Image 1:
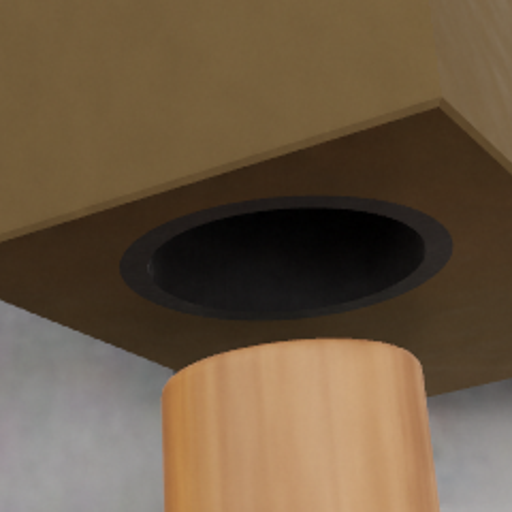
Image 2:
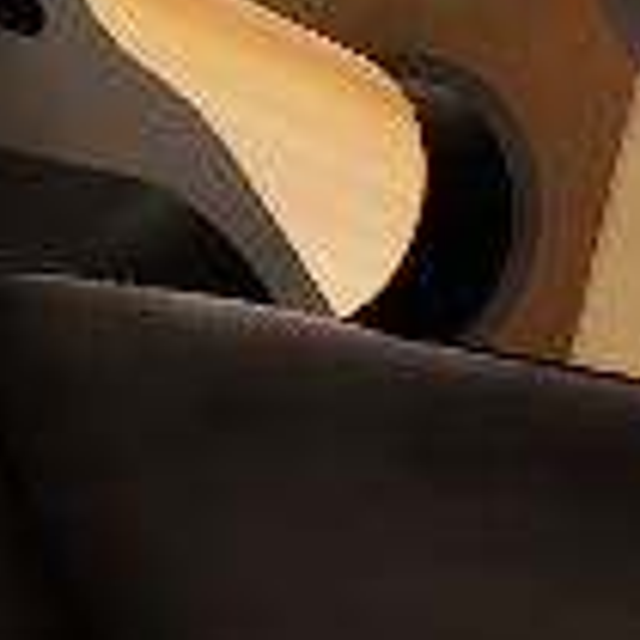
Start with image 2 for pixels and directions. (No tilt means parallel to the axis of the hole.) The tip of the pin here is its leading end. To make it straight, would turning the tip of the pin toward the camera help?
No
